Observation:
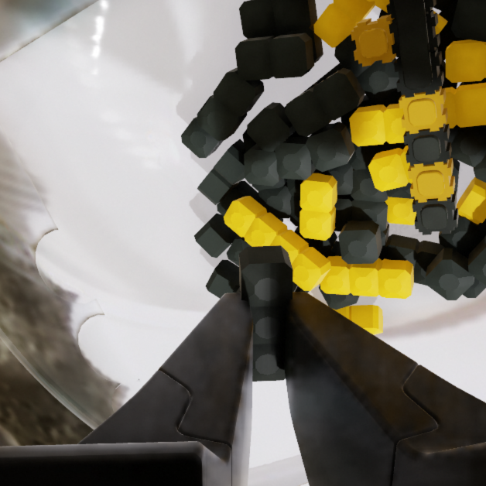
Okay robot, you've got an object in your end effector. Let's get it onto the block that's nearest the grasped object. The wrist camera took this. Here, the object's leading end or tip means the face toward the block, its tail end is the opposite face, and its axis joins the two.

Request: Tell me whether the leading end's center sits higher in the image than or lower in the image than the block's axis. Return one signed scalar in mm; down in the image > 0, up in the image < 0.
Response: 2.2

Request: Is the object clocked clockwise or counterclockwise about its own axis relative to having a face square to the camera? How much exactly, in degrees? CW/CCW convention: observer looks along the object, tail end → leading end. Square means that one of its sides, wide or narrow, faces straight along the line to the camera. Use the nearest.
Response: Clockwise, 8°
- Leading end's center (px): (263, 304)
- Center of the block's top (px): (314, 212)
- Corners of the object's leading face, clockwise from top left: (238, 247), (288, 245), (286, 358), (240, 359)
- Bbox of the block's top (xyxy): [298, 182, 331, 241]
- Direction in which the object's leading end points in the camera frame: [-0.03, -0.38, 0.92]
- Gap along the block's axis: 39.6 mm
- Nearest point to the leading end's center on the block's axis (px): (261, 293)
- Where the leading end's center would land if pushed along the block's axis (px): (315, 221)
